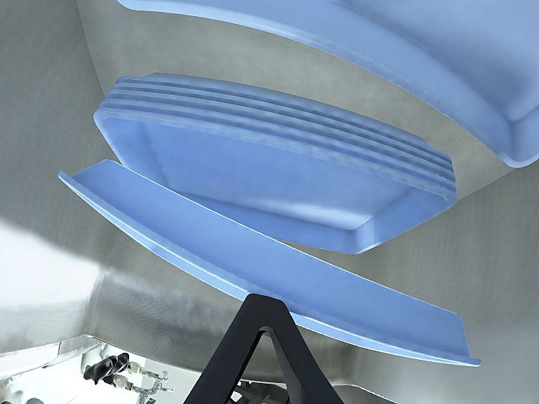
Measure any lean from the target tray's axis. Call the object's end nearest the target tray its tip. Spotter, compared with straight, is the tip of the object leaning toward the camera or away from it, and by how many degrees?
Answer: Away from the camera, 2°
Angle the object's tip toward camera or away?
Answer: toward
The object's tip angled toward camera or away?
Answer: away
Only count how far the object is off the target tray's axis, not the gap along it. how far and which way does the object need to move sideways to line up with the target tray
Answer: 15.1 mm left
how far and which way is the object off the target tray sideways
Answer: 15.1 mm right
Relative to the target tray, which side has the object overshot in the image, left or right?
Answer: Right
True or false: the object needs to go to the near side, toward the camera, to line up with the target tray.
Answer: False
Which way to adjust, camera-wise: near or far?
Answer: Far.
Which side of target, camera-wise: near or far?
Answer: Near.
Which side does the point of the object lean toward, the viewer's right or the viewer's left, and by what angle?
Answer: The viewer's right, 14°
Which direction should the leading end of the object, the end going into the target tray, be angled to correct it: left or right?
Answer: left
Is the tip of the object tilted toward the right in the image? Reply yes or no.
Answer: yes
